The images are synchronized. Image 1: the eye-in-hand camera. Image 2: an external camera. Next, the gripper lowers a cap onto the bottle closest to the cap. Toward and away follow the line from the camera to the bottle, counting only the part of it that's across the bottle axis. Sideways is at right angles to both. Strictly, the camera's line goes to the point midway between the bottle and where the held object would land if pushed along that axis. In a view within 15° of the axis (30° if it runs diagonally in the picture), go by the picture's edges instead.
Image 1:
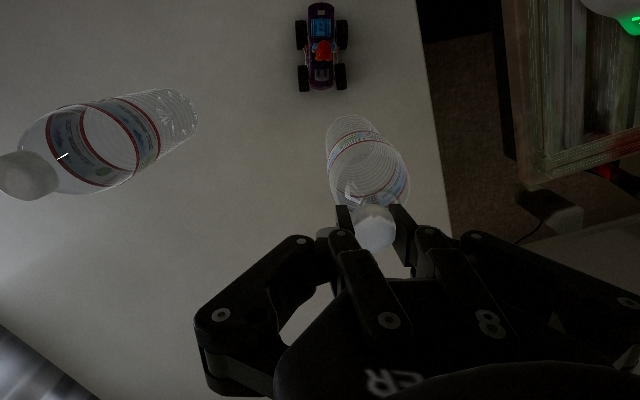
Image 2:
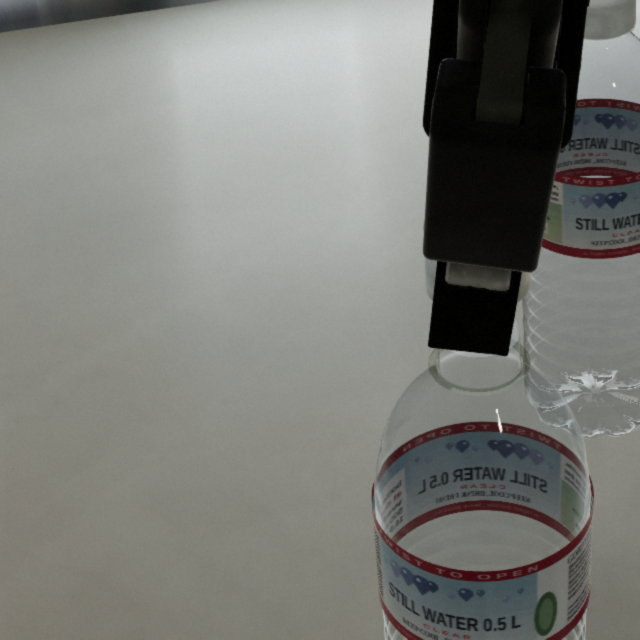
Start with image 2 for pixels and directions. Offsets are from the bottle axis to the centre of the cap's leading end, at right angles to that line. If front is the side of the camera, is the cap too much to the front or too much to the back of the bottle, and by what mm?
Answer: Too much to the back, 10 mm.

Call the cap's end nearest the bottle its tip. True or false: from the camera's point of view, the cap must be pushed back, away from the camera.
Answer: False
